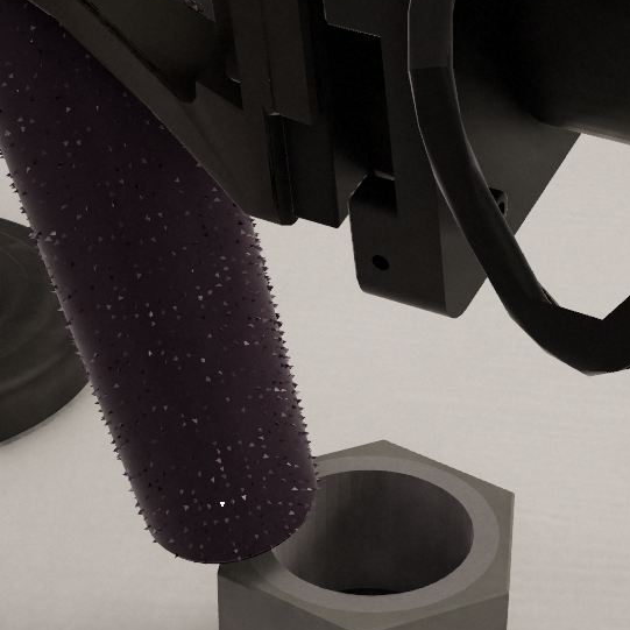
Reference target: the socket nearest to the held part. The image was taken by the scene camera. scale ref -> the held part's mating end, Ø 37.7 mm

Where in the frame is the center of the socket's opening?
(370, 530)
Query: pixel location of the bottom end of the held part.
(232, 501)
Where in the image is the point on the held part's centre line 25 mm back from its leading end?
(203, 411)
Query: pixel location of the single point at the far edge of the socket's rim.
(367, 469)
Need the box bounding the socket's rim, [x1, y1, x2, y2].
[266, 470, 473, 595]
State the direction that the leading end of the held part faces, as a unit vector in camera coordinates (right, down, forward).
[0.15, 0.72, 0.68]
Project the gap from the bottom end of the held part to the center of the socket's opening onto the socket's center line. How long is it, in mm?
8.0 mm
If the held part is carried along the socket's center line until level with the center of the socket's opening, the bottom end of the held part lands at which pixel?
(233, 533)
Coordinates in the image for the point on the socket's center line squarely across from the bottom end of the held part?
(371, 498)
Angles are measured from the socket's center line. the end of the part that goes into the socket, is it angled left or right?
right
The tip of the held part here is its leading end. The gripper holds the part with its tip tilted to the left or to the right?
The tip is tilted to the right.
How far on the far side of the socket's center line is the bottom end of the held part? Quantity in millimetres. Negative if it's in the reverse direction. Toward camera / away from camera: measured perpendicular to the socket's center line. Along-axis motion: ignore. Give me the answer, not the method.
-0.7
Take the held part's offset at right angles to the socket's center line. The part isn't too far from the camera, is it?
No, it isn't.
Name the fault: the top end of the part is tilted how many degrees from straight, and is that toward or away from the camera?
9 degrees toward the camera
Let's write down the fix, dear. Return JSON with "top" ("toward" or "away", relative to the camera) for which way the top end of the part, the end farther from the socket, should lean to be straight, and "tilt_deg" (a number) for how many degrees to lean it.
{"top": "away", "tilt_deg": 9}
